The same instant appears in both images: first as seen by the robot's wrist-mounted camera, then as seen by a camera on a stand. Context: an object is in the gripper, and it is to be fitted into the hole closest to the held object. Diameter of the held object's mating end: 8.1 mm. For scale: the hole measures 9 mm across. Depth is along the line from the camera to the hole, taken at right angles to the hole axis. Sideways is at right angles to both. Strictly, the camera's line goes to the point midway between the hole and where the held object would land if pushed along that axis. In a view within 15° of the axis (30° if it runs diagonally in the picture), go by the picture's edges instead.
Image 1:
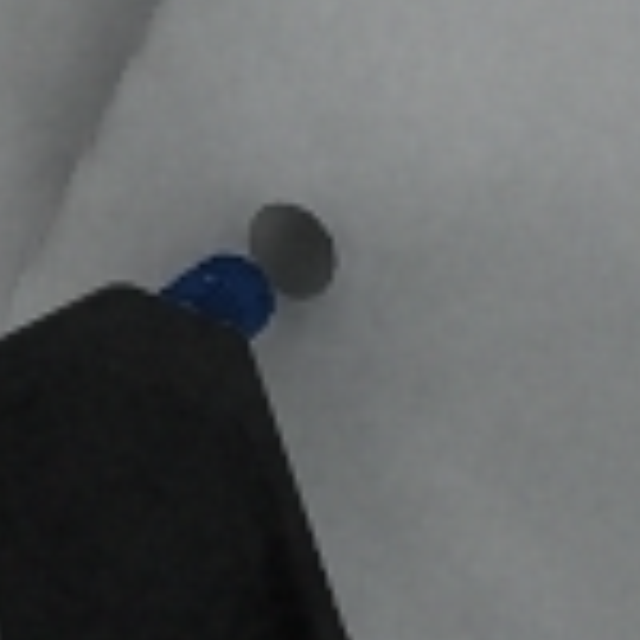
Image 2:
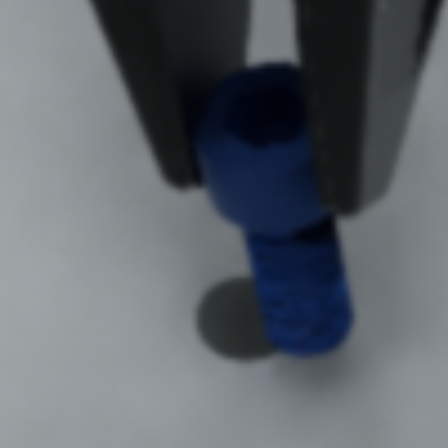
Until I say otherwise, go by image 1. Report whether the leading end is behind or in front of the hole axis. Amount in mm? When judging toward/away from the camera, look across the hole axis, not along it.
6.2 mm behind
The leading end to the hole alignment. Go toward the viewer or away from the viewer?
toward
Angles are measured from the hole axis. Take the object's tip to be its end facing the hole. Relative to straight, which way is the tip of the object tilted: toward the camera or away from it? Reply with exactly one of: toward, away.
away
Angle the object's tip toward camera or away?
toward
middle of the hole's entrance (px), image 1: [290, 251]
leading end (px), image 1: [232, 294]
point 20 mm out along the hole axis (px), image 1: [155, 346]
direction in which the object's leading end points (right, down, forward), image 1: [0.41, -0.22, 0.88]
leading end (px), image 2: [309, 325]
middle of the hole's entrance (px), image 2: [246, 318]
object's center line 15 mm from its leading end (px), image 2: [287, 218]
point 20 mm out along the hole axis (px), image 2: [249, 191]
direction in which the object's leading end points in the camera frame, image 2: [0.11, 0.68, 0.72]
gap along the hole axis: 2.6 mm
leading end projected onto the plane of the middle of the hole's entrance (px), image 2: [308, 341]
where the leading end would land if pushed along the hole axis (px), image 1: [248, 283]
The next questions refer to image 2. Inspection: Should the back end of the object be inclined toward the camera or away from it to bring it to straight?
The back end should be inclined 6° toward the camera.
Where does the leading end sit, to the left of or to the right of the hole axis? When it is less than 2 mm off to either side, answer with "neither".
right
